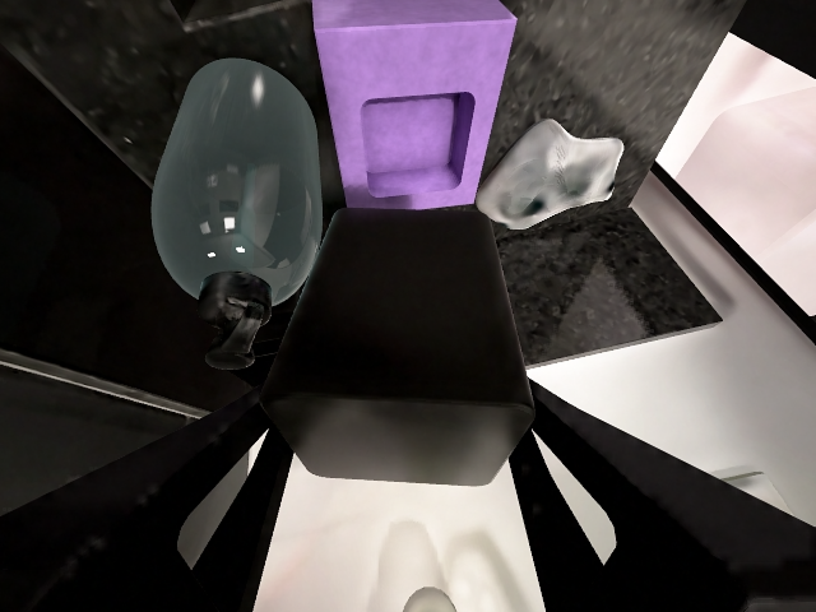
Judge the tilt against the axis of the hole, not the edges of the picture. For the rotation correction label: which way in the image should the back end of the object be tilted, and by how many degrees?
Right, 10°
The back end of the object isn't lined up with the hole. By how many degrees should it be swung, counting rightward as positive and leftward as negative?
+10°
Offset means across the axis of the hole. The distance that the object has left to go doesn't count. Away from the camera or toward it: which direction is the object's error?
Toward the camera.
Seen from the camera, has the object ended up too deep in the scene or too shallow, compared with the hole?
Too shallow
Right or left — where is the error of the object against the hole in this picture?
Left
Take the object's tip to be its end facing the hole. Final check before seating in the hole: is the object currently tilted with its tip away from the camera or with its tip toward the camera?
It is tilted with its tip 15° away from the camera.
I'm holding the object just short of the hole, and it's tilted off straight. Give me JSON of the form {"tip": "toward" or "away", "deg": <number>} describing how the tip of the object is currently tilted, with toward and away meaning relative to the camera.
{"tip": "away", "deg": 15}
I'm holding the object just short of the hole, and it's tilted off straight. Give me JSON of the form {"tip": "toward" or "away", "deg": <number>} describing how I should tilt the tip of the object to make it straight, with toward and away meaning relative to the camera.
{"tip": "toward", "deg": 15}
